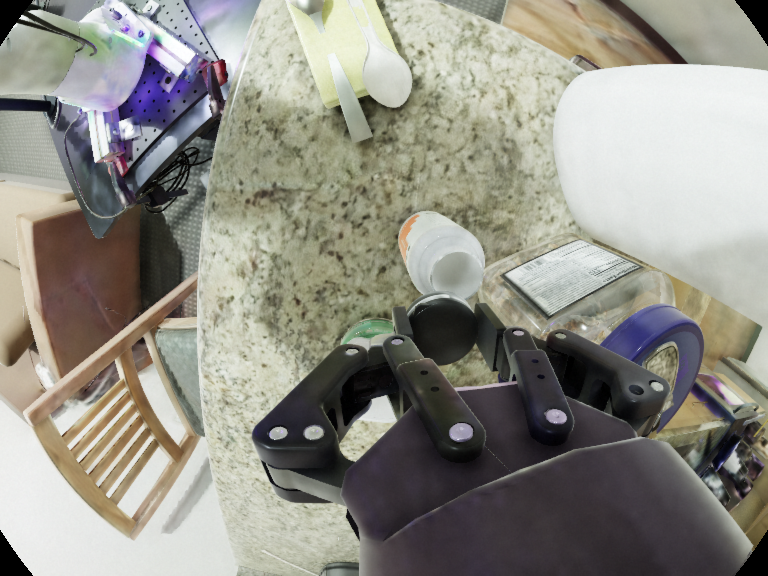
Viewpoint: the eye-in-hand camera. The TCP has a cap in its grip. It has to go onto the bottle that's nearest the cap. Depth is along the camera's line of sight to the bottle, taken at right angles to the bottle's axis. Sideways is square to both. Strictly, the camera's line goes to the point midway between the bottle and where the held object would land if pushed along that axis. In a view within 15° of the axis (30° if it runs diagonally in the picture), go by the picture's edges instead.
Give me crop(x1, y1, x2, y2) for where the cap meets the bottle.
crop(360, 210, 570, 420)
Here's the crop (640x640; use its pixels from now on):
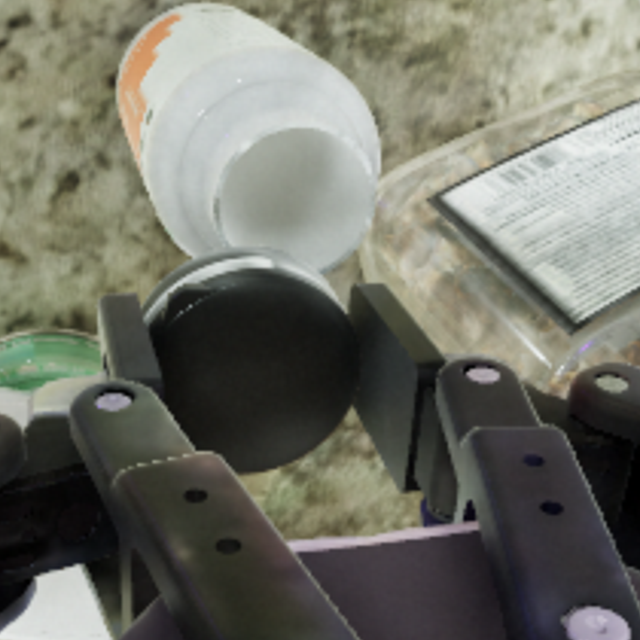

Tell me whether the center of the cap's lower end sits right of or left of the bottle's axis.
left

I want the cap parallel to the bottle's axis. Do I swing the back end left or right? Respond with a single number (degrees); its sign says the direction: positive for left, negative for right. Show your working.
Leading end at (238,345)
10 mm back along its center line: (247,372)
If it were straight, that would be at (249,371)
The difference has a component of 2.4 px left
At about 5.73 px/mm, that's 2.4 / 5.73 = 0.4 mm
Its back end leans asin(0.4 / 10) = 2° that way, so its leading end points right
Final answer: -2

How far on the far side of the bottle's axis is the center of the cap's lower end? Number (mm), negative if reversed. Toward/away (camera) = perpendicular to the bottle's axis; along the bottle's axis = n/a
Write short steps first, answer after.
Leading end at (238,345), bottle at (296,203)
Gap along the axis ≈ 9.7 mm
Pushed straight on, it lands at (228,322)
Its miss has a component of 67.4 px away from the camera
Scale that way ≈ 4.74 px/mm
Offset = 67.4 / 4.74 = 14.2 mm
Final answer: +14.2
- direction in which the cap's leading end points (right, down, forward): [0.00, -0.37, 0.93]
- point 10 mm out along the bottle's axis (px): (311,222)
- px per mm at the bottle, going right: 5.3
